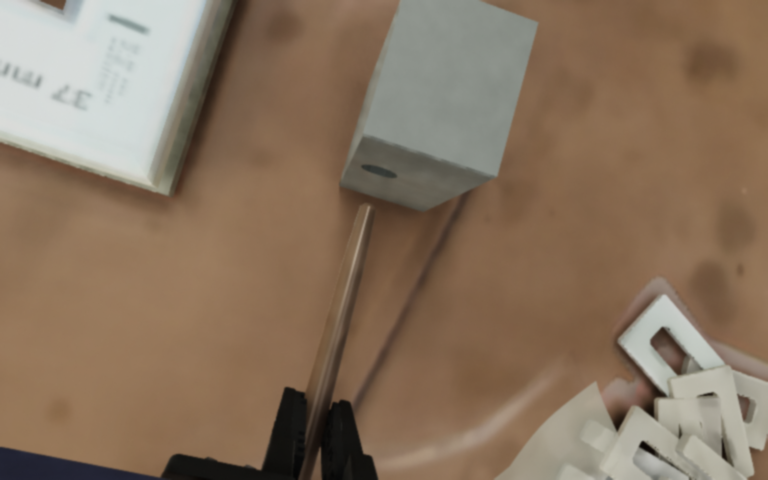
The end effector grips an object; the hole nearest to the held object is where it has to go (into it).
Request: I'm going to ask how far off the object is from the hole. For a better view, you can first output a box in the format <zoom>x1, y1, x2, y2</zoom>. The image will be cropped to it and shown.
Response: <zoom>300, 120, 470, 290</zoom>
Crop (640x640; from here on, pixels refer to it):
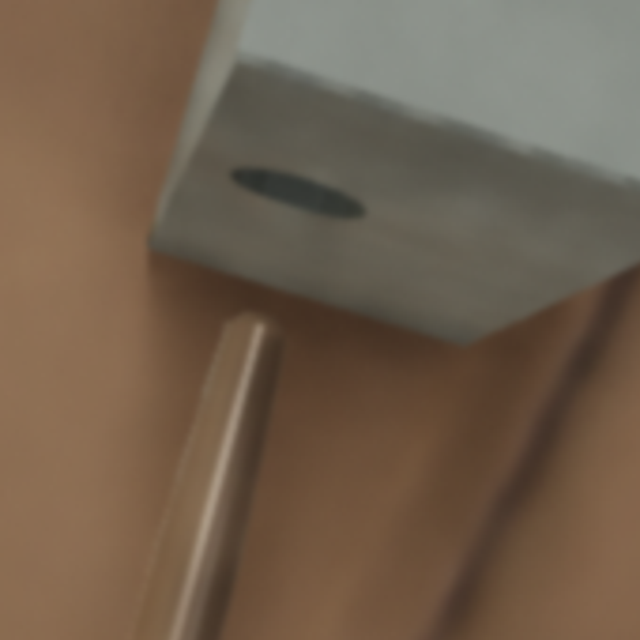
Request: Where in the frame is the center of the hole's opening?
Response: (300, 194)
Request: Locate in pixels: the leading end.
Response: (261, 316)
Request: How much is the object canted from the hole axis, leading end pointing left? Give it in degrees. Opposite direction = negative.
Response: 1
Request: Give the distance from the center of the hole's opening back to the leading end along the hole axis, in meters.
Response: 0.012
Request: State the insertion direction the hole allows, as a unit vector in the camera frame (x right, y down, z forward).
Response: [0.27, -0.96, 0.10]
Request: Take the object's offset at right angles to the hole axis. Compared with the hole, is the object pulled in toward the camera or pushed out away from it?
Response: Pulled in
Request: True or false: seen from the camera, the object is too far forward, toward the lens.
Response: True
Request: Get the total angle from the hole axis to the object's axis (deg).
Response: 1
